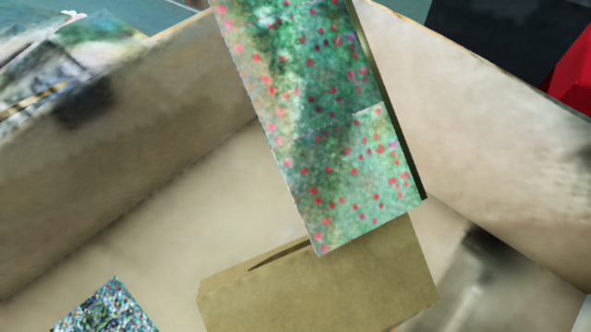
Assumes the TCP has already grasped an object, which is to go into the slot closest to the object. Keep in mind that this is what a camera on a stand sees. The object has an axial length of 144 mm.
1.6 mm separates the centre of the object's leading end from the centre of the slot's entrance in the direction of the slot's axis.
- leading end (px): x=374, y=225
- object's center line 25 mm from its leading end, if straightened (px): x=339, y=134
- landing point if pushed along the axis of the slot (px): x=376, y=231
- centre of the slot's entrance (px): x=305, y=243

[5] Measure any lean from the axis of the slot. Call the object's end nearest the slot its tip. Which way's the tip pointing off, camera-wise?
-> Away from the camera.

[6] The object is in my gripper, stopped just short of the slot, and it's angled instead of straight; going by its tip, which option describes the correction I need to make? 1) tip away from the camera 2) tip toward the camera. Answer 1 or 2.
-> 2

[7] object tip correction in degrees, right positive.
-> -2

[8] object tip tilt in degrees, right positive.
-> 2

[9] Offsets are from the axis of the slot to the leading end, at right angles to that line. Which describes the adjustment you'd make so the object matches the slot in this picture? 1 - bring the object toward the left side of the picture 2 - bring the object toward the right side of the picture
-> 1

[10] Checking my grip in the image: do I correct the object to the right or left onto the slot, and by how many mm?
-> Left, 19.5 mm
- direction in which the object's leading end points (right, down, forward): [0.39, 0.92, 0.11]
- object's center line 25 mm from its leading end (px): x=337, y=135
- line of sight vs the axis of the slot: 77°

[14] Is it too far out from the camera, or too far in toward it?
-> Too far in toward the camera, 14.9 mm.
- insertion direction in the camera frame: [0.35, 0.94, 0.01]
